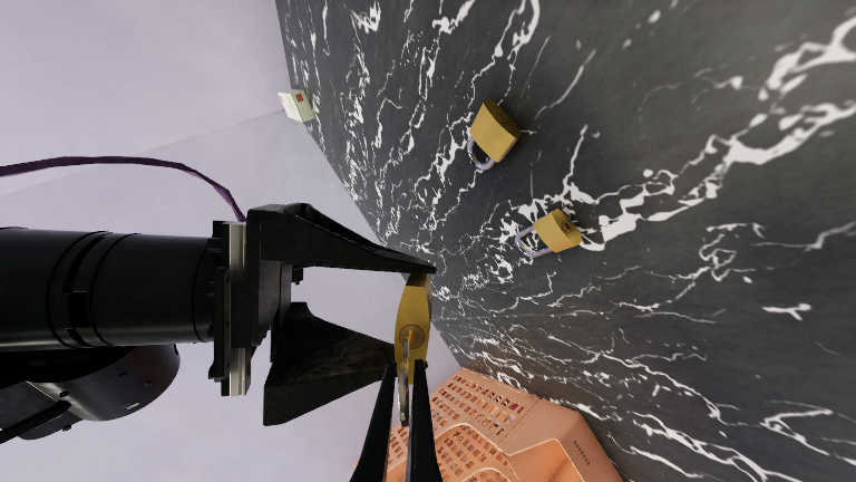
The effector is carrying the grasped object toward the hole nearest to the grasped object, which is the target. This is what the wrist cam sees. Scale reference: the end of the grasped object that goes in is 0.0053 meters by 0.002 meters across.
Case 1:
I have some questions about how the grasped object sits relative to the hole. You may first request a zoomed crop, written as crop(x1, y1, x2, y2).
crop(330, 270, 450, 390)
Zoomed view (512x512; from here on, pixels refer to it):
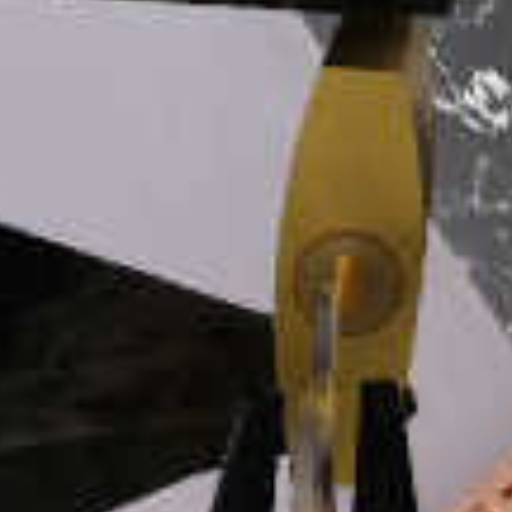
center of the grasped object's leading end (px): [328, 292]
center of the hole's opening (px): [347, 284]
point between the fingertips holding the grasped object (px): [323, 452]
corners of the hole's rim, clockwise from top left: [337, 255], [360, 257], [356, 313], [334, 311]
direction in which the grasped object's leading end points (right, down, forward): [-0.04, -0.24, 0.97]
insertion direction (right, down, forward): [0.05, -0.13, 0.99]
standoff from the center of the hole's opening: 0.0030 m
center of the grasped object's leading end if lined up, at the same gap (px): [344, 297]
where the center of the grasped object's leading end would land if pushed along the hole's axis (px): [331, 280]

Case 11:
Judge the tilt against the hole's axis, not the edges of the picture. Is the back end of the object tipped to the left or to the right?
right

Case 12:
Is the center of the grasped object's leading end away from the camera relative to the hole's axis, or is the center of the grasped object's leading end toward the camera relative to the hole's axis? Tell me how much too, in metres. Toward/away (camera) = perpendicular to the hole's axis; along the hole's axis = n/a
toward, 0.0001 m

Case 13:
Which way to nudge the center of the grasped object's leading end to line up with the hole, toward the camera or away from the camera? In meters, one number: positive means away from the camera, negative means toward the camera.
0.0001
